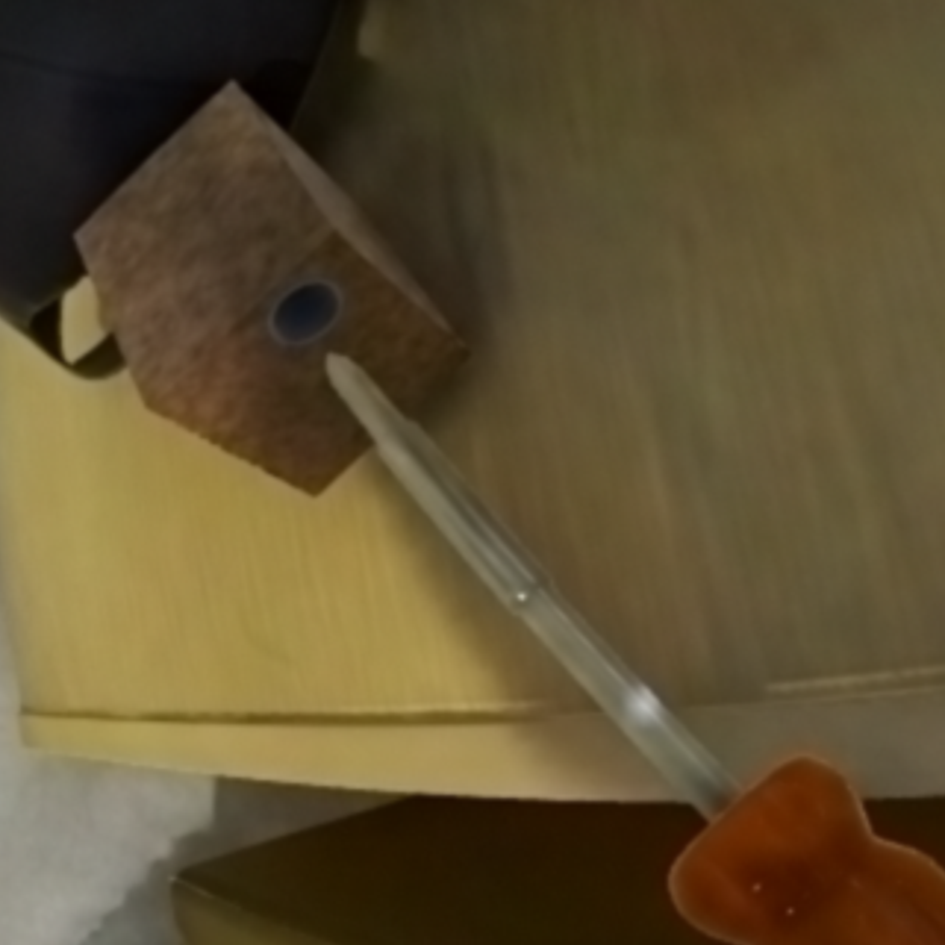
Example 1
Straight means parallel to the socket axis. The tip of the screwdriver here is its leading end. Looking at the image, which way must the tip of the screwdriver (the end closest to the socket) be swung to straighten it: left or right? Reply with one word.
right

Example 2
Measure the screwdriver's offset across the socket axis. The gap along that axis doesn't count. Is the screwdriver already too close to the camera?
Yes

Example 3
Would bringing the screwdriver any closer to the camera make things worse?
Yes

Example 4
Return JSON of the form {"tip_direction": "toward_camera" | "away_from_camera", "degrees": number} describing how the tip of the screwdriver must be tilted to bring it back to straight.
{"tip_direction": "away_from_camera", "degrees": 2}

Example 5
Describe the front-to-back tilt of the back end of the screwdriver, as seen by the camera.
Leaning away from the camera
